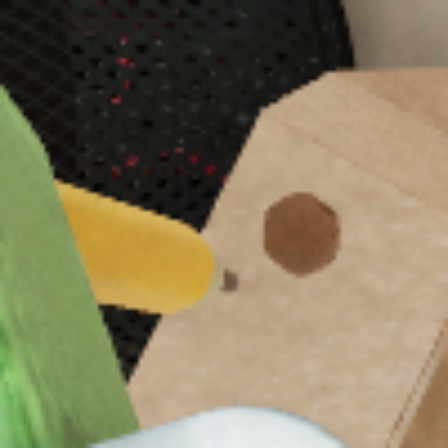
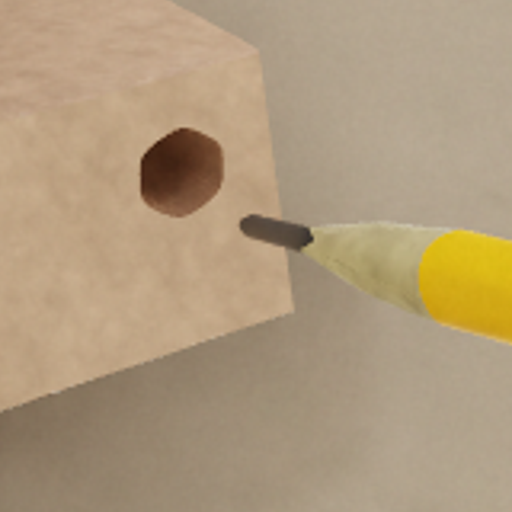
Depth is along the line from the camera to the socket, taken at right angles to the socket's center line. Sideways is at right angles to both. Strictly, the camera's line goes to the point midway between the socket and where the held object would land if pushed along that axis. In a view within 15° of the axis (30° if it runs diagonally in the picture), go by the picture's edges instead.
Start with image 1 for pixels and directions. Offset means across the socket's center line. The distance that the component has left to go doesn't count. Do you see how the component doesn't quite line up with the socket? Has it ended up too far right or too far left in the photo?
It's ended up too far left.

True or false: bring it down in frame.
False

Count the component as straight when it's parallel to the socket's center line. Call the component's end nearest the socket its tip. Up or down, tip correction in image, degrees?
Up 12°

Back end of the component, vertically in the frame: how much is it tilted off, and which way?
12°, up
